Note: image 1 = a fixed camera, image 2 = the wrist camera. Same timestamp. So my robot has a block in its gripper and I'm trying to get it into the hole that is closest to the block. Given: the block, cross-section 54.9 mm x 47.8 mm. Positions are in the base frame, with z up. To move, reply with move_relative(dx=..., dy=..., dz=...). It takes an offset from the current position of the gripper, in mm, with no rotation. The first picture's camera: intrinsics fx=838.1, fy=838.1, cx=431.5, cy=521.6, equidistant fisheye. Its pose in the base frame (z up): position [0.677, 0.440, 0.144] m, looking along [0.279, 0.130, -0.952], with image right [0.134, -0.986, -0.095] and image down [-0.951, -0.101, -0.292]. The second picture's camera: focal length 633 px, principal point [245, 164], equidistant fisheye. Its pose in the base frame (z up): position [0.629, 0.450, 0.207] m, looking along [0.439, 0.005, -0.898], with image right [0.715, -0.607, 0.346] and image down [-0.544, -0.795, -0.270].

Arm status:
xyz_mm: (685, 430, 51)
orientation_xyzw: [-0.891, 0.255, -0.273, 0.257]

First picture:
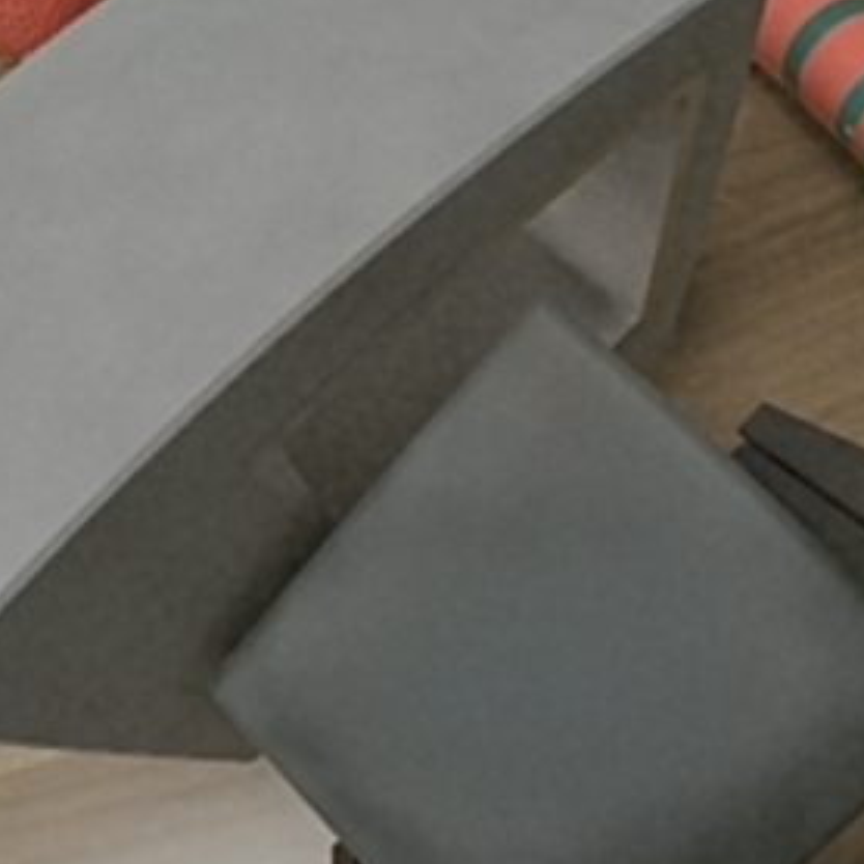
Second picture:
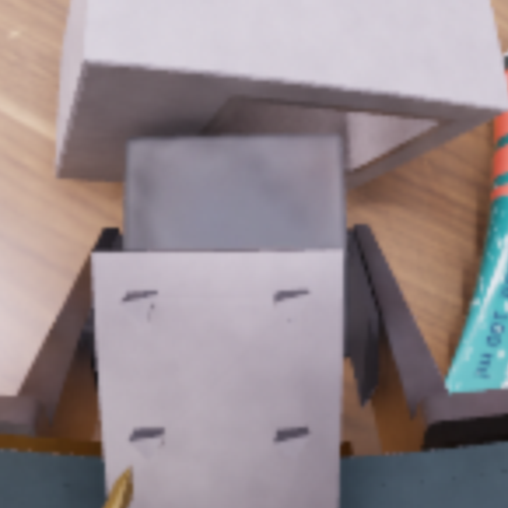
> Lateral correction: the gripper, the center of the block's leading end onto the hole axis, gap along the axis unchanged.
move_relative(dx=14, dy=-11, dz=11)

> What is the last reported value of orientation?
[-0.891, 0.255, -0.273, 0.257]
